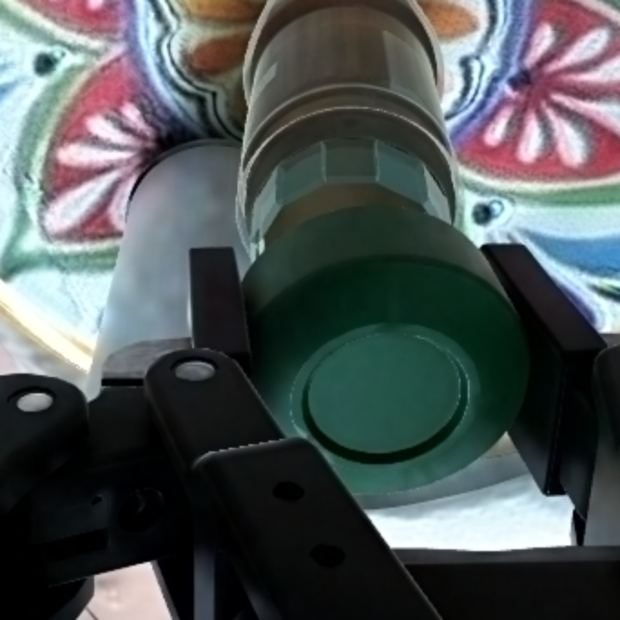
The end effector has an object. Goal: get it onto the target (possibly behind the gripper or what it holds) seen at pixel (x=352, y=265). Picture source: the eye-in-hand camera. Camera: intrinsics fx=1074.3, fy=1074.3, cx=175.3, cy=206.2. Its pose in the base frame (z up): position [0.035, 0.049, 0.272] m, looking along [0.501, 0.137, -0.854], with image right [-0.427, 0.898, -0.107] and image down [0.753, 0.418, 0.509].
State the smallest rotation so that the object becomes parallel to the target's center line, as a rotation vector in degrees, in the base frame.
[5, 4, 0]
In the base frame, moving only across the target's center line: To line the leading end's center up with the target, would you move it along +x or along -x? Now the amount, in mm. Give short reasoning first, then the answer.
Move right ≈ -1.3 mm, along [-0.55, 0.84, 0.00]
Move to the far side ≈ 4.0 mm, along [0.84, 0.55, 0.00]
x: -1.3 × -0.55 + 4.0 × 0.84 = 4.1 mm
Answer: 4.1 mm +x
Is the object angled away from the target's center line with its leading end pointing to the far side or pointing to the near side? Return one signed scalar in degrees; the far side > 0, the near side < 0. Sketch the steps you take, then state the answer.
Leading end at (364, 321)
10 mm back along its center line: (375, 362)
If it were straight, that would be at (367, 363)
The difference has a component of 1.2 px to the near side
At about 5.58 px/mm, that's 1.2 / 5.58 = 0.2 mm
Its tail end leans asin(0.2 / 10) = 1° that way, so its leading end points to the far side
Answer: 1
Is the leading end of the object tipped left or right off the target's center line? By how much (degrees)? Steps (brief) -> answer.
Leading end at (364, 321)
10 mm back along its center line: (375, 362)
If it were straight, that would be at (367, 363)
The difference has a component of 7.8 px right
At about 7.18 px/mm, that's 7.8 / 7.18 = 1.1 mm
Its tail end leans asin(1.1 / 10) = 6° that way, so its leading end points left
Answer: 6 deg left
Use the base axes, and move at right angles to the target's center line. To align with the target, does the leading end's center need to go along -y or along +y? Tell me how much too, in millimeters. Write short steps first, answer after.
Move right ≈ -1.3 mm, along [-0.55, 0.84, 0.00]
Move to the far side ≈ 4.0 mm, along [0.84, 0.55, 0.00]
y: -1.3 × 0.84 + 4.0 × 0.55 = 1.1 mm
Answer: 1.1 mm +y
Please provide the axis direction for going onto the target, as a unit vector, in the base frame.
[0.00, 0.00, -1.00]
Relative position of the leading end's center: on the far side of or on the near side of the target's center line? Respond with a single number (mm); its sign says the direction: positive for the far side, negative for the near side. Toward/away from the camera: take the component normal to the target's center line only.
-4.0
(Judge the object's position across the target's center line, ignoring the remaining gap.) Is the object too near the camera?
Yes
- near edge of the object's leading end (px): (356, 204)
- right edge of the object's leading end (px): (500, 306)
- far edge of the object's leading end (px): (371, 424)
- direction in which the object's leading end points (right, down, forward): [0.00, -0.48, 0.88]
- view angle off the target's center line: 34 deg
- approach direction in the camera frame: [0.11, -0.51, 0.85]
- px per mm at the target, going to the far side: 5.0
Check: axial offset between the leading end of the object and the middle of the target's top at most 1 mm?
no
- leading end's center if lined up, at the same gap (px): (356, 343)
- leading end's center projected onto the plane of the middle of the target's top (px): (358, 244)
